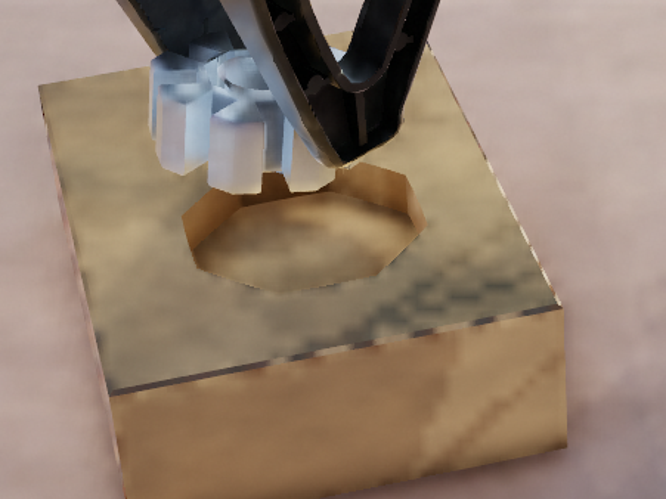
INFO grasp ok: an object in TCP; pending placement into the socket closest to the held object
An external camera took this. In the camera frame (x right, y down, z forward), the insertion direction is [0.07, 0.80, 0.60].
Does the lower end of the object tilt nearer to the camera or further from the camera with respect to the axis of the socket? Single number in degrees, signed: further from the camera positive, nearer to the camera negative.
-4.2

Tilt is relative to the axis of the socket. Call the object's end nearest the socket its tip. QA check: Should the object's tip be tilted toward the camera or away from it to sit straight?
The tip should be tilted 4.2° away from the camera.

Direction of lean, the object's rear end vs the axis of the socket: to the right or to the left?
Right

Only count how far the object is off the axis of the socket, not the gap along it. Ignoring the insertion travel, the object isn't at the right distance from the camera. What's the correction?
Bring it closer to the camera.

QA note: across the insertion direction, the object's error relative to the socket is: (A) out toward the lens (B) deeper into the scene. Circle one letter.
B

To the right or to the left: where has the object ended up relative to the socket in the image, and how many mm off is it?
To the left, 5.8 mm

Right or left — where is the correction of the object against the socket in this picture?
Right
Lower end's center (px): (255, 145)
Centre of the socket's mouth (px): (303, 220)
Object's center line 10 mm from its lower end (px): (259, 85)
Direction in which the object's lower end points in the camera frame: [-0.08, 0.85, 0.53]
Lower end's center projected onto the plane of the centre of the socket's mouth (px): (262, 203)
